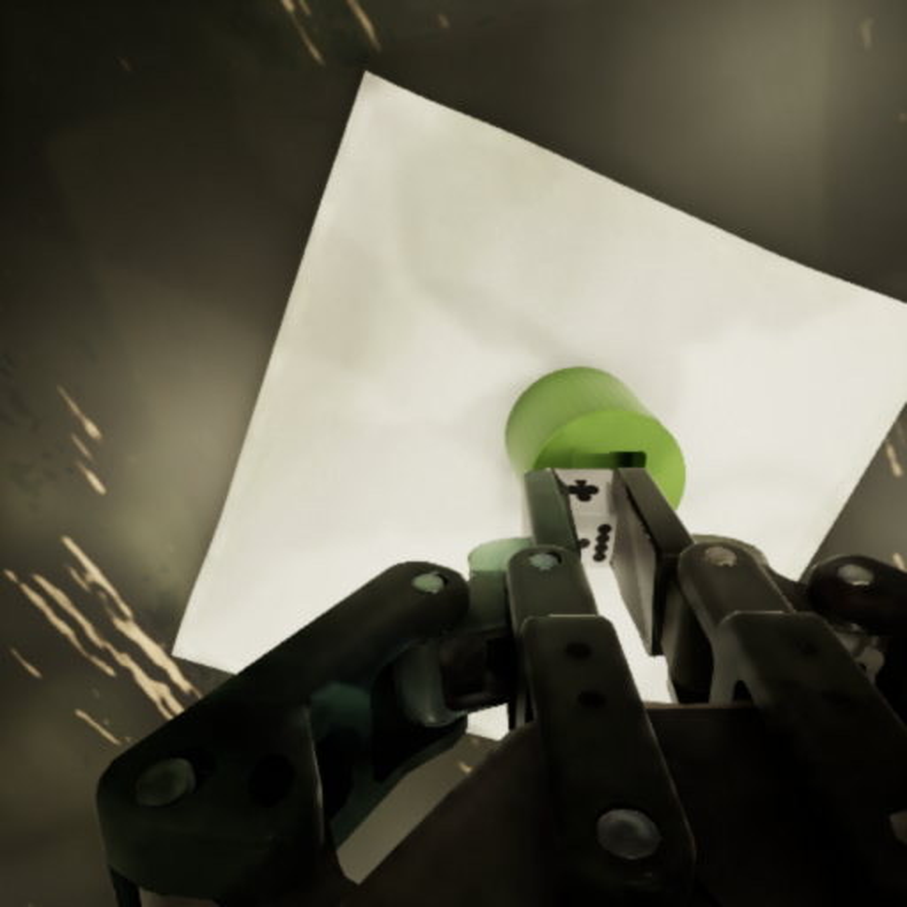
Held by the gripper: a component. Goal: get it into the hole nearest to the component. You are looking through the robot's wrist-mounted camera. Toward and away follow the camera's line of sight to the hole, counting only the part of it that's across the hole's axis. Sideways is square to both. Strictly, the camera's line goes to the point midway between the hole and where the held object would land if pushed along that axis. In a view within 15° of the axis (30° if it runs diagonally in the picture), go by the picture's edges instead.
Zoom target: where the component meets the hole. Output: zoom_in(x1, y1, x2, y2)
zoom_in(440, 400, 680, 640)
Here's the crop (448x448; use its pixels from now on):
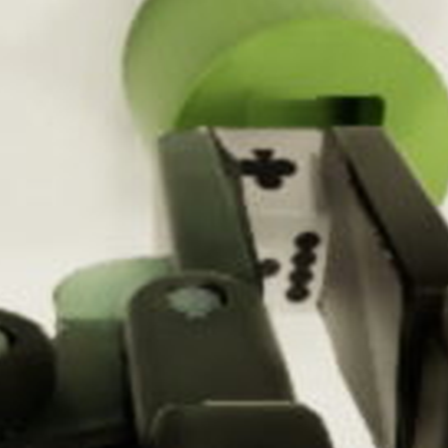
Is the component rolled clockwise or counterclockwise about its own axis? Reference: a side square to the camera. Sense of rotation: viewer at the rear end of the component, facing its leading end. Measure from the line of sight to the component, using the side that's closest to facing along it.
Clockwise
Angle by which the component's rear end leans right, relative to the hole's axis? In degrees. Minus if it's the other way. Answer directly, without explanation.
-11
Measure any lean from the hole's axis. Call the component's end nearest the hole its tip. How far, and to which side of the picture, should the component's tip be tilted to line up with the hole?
11° to the left
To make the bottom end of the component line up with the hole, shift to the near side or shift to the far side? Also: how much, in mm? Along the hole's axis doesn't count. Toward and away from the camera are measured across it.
4.4 mm to the far side
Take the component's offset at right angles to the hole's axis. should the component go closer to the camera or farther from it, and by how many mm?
farther from the camera, 4.4 mm
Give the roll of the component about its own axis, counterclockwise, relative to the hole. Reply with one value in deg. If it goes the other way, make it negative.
-1
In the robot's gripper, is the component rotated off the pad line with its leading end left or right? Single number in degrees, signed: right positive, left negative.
-1
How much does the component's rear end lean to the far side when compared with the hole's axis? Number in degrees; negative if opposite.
11
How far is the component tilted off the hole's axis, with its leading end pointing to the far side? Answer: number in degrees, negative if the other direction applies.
-11
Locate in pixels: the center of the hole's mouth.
(311, 163)
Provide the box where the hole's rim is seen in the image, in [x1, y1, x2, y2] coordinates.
[239, 94, 386, 229]
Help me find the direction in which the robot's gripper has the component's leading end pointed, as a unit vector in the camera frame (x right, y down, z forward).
[-0.02, -0.62, 0.79]
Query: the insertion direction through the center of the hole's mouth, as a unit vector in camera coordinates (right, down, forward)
[-0.09, -0.39, 0.92]
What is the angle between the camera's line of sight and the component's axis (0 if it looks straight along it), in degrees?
42
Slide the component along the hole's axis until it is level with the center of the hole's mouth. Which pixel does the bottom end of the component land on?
(243, 165)
